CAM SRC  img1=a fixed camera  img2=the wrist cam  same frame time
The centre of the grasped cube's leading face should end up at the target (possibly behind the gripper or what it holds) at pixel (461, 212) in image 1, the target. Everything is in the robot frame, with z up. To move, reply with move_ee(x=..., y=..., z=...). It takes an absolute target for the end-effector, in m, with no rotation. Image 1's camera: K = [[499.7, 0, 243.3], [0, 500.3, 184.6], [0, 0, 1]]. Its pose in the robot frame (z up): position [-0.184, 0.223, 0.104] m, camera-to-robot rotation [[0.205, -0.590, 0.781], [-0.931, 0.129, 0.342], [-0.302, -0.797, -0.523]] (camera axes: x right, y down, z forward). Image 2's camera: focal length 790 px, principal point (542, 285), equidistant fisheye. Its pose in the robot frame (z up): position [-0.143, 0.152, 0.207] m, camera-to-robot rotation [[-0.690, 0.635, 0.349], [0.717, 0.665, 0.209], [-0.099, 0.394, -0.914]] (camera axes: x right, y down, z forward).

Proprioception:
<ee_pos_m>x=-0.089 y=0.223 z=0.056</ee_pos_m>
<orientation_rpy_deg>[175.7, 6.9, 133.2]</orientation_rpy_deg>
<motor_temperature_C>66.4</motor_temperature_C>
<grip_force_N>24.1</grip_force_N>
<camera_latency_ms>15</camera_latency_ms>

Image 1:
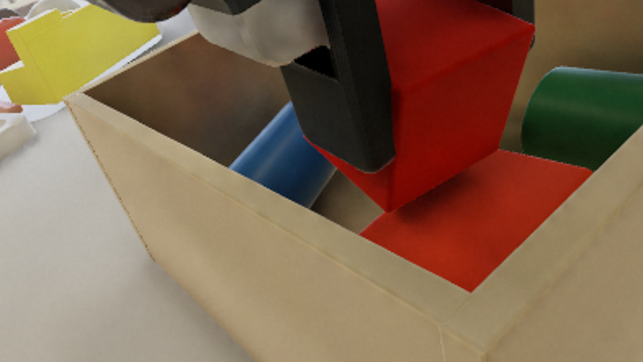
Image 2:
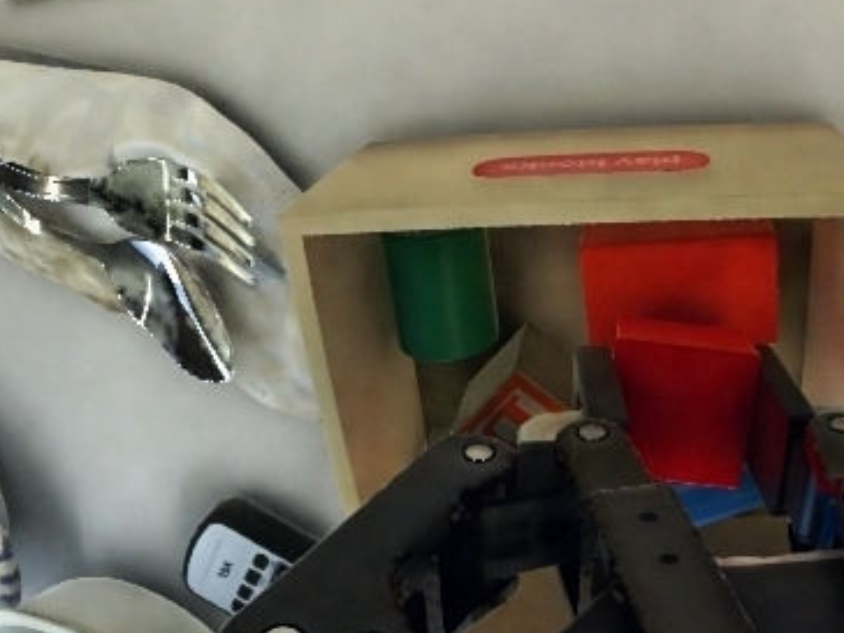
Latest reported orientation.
[175.7, 6.9, 133.2]
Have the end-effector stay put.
move_ee(x=-0.089, y=0.223, z=0.056)
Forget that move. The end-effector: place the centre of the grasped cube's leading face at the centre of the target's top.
move_ee(x=-0.102, y=0.212, z=0.046)
